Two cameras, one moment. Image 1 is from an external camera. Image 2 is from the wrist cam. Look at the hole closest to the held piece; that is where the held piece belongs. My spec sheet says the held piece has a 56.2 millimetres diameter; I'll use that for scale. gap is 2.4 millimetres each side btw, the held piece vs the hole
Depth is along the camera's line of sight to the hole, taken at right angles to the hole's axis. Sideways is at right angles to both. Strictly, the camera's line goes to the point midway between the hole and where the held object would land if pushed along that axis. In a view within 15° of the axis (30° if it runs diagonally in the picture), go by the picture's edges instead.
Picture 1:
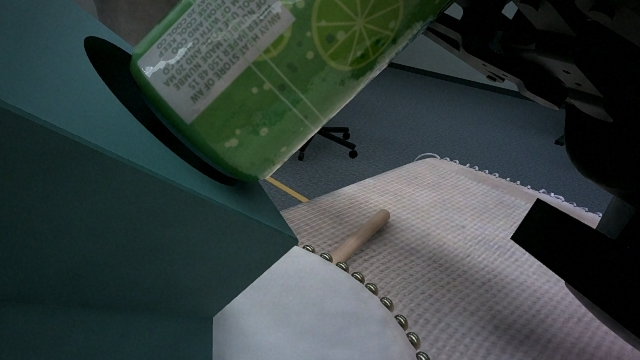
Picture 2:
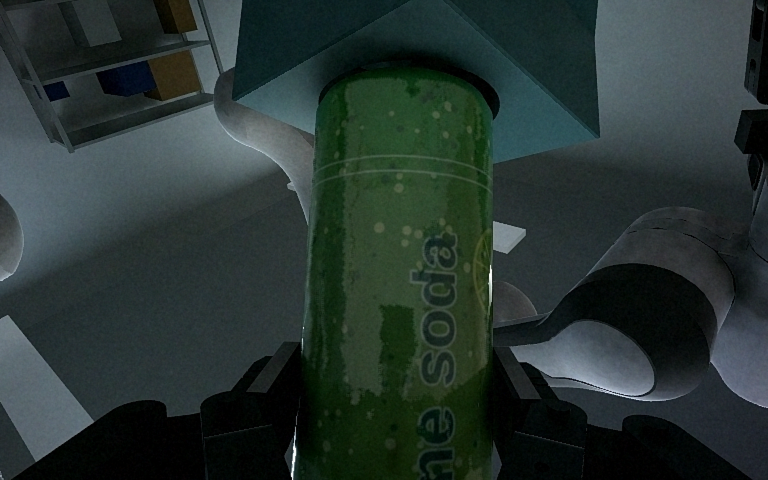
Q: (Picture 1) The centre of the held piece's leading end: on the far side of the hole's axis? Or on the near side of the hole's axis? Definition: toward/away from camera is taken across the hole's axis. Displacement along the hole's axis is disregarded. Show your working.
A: Picture 1: leading end at x=193, y=127, hole at x=172, y=113
Picture 2: leading end at x=404, y=103, hole at x=408, y=111
Let g be the gap along the axis, d the offset away from picture 1's camera, and s the offset downward in picture 1
s ≈ 7.5 mm
In picture 1 it looks 1.4 mm out along the axis: 0.97 g + 0.23 d - 0.01 s = 1.4
In picture 2 it looks -1.3 mm across the axis (right is positive): -1.0 d + 0.02 s = -1.3
Solving: g = 1.2 mm, d = 1.4 mm
So: far side
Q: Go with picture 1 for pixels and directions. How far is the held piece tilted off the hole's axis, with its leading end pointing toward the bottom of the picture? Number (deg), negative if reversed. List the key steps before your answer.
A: Leading end at x=193, y=127
50 mm back along its center line: x=306, y=16
If it were straight, that would be at x=308, y=19
The difference has a component of 3.4 px toward the top of the picture
At about 3.36 px/mm, that's 3.4 / 3.36 = 1.0 mm
Its tail end leans asin(1.0 / 50) = 1° that way, so its leading end points toward the bottom of the picture
So: +1
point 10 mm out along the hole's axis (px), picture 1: x=195, y=91
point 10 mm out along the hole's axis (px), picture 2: x=407, y=138
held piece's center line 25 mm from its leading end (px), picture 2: x=401, y=177
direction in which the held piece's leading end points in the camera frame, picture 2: [0.04, -0.98, 0.18]
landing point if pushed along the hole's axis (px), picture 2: x=404, y=100
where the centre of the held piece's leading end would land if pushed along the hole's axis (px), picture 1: x=190, y=130
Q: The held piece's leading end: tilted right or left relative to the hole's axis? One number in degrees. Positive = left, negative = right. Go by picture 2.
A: 0
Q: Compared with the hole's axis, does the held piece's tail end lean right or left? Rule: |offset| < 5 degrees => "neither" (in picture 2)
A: neither
